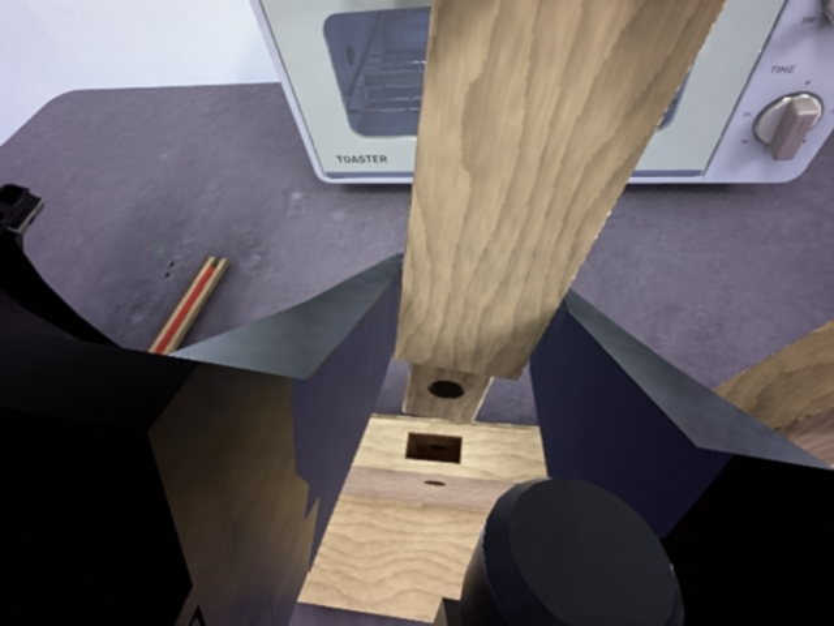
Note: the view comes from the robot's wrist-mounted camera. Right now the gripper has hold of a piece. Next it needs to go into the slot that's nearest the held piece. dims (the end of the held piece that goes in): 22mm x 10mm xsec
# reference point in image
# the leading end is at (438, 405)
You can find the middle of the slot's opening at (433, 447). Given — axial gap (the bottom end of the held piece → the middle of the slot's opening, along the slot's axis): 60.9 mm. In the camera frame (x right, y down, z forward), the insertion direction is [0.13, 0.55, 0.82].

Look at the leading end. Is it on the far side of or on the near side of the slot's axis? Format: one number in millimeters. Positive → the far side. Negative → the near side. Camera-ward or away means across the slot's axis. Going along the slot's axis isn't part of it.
-8
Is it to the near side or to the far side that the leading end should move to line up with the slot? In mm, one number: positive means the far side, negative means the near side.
8
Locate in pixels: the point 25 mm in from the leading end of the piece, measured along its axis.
(451, 363)
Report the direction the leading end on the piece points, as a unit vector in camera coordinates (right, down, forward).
[-0.10, 0.61, 0.79]
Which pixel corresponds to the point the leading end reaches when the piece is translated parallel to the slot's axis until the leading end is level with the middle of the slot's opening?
(451, 461)
